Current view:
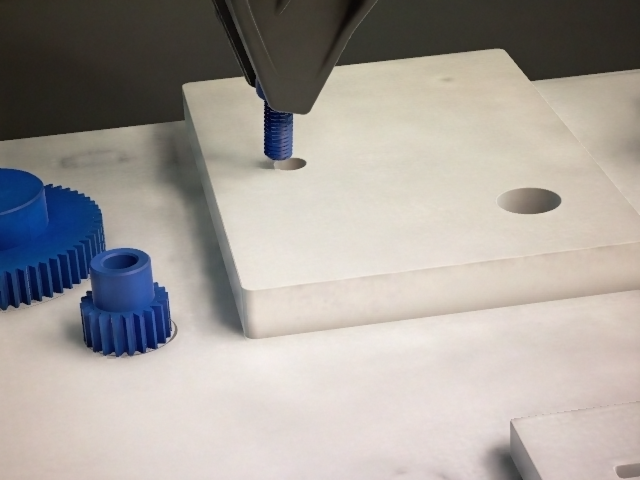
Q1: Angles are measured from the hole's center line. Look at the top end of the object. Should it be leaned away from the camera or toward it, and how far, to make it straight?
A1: Away from the camera, 11 degrees
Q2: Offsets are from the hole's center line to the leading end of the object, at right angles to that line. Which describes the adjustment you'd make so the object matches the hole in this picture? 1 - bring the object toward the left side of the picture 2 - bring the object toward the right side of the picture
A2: 2
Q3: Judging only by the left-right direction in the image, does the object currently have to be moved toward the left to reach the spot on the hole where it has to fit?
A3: No
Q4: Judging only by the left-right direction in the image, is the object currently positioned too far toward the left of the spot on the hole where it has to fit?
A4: Yes
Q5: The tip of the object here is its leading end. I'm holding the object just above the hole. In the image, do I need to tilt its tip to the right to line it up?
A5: Yes
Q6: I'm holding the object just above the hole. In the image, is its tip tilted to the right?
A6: No
